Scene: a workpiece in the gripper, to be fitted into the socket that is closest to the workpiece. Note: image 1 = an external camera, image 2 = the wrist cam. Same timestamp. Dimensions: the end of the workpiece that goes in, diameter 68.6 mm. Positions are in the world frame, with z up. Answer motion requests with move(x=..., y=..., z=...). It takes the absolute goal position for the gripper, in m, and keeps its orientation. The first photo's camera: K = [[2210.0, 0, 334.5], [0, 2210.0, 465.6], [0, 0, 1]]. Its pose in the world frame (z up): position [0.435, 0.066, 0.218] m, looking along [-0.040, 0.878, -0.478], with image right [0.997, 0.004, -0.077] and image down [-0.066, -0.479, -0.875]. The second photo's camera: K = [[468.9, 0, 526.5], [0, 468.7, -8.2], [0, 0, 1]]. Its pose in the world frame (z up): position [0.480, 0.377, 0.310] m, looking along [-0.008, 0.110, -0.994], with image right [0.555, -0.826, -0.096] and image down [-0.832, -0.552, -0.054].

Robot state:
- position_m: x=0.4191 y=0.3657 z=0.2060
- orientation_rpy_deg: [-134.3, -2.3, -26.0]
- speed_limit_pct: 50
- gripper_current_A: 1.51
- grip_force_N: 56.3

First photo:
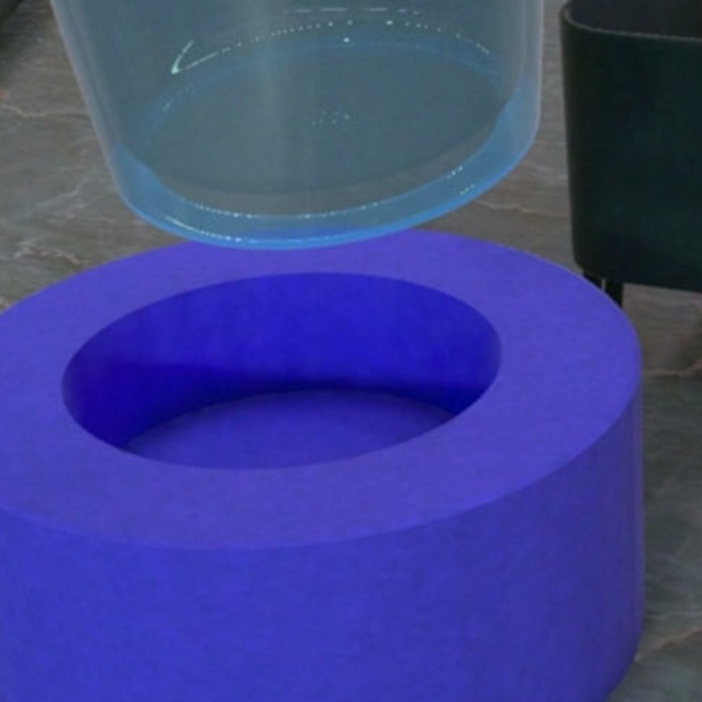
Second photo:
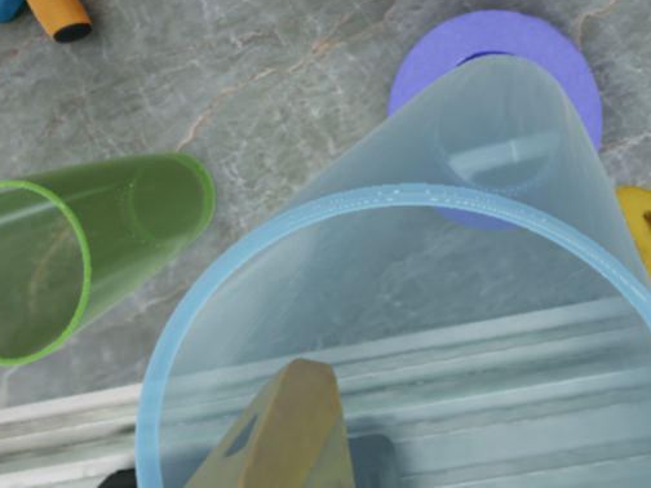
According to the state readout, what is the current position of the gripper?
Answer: x=0.4191 y=0.3657 z=0.2060
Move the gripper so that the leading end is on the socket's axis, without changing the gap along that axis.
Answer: move(x=0.4090, y=0.3710, z=0.2060)
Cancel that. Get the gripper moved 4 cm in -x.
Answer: move(x=0.3791, y=0.3657, z=0.2060)
